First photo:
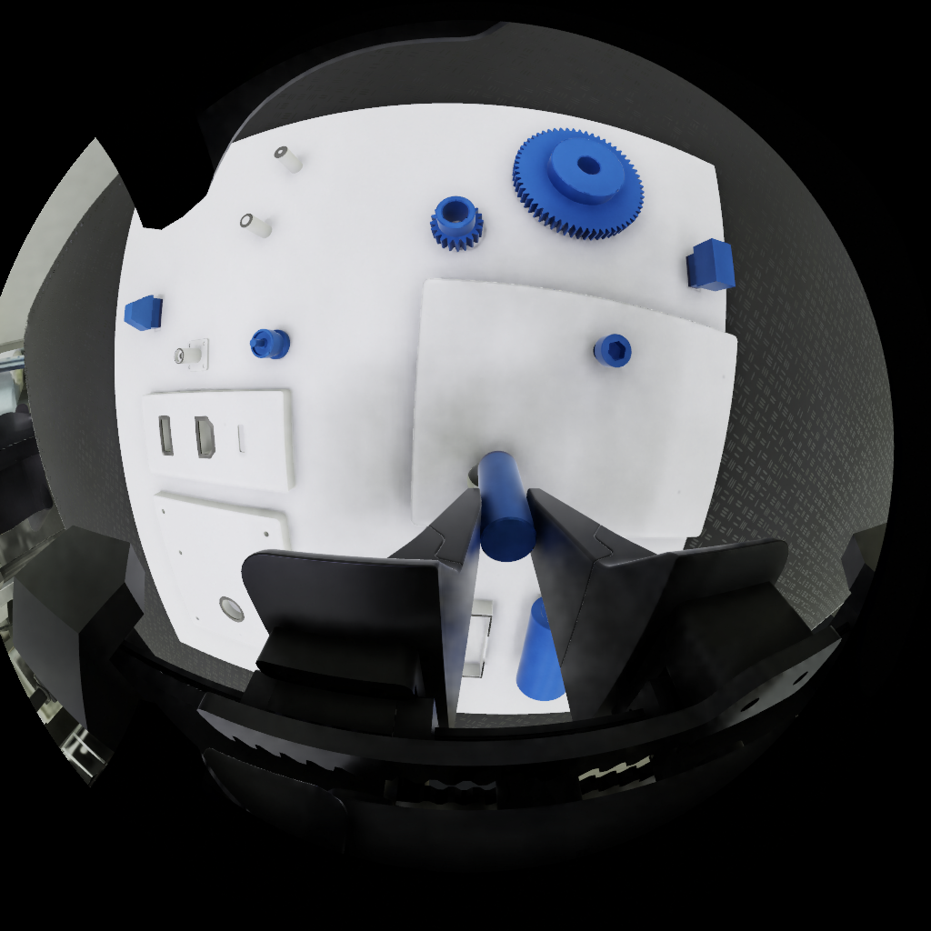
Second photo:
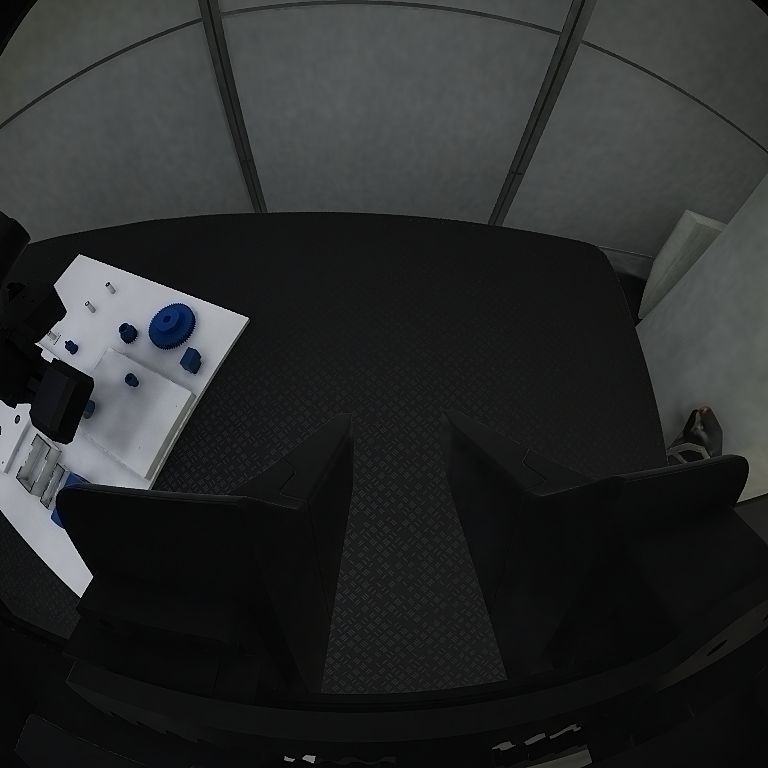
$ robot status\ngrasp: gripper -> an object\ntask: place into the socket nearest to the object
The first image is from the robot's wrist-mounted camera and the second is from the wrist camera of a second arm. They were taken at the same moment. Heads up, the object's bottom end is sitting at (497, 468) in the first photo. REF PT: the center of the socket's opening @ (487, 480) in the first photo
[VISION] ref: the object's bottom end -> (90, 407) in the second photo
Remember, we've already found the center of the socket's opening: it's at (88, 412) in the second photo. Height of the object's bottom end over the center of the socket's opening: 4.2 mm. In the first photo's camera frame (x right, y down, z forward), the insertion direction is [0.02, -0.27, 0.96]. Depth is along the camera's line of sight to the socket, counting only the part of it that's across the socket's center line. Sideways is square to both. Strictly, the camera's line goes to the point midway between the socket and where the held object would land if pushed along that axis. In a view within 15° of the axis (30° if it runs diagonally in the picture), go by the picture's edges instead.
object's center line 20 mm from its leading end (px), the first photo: (501, 492)
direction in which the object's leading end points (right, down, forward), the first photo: [0.02, -0.41, 0.91]
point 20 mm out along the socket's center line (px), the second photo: (78, 405)
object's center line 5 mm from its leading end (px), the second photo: (88, 405)
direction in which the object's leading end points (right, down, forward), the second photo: [-0.01, 0.29, 0.96]
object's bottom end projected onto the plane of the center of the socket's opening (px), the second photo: (92, 408)
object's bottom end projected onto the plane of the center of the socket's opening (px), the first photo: (496, 465)

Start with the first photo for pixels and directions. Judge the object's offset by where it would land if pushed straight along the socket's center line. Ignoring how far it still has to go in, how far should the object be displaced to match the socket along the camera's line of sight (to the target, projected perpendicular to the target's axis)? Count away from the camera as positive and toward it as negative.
+5.7 mm

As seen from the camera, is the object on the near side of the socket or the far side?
near

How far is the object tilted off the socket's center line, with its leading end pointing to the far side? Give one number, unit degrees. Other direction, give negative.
-8

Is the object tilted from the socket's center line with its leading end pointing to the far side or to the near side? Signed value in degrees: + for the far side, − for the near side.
-8
